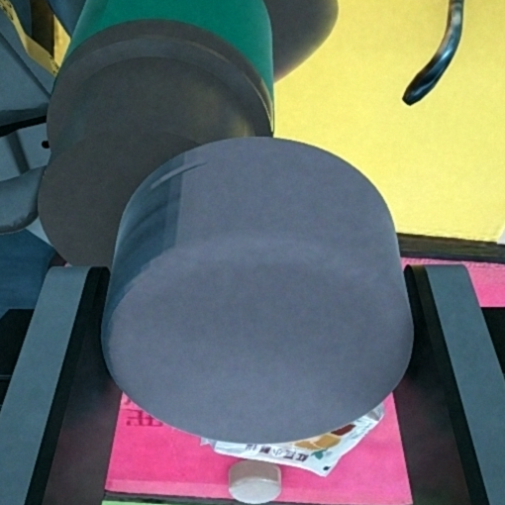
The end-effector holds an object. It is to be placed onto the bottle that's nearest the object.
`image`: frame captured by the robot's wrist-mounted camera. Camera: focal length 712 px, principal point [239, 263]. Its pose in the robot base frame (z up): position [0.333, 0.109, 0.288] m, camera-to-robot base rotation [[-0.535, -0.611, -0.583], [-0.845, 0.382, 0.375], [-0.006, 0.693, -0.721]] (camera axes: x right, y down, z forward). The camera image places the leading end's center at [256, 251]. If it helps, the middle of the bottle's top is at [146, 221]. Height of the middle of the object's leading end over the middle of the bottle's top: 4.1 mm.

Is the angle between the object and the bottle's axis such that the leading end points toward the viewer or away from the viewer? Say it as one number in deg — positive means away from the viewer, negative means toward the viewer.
1.2
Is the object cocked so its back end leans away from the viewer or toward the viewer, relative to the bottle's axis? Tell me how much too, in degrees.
Toward, 1.2°
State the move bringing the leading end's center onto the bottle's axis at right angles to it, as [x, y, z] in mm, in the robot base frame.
[10.4, 12.3, 0.0]
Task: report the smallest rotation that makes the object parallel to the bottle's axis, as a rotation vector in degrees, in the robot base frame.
[0, -1, 0]
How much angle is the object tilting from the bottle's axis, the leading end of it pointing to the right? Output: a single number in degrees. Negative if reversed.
0.7
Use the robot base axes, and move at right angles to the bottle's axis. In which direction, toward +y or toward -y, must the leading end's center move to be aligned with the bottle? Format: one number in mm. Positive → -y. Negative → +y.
-12.3
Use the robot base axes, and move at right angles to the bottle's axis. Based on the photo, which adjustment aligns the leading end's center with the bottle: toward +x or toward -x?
+x
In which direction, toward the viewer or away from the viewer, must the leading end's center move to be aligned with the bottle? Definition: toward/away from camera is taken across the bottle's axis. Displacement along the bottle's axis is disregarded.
Toward
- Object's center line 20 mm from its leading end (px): [256, 360]
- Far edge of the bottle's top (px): [147, 296]
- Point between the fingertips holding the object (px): [256, 344]
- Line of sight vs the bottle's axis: 41.1°
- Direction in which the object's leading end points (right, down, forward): [0.02, -0.68, 0.74]
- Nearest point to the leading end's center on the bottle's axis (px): [144, 240]
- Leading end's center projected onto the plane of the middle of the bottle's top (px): [256, 233]
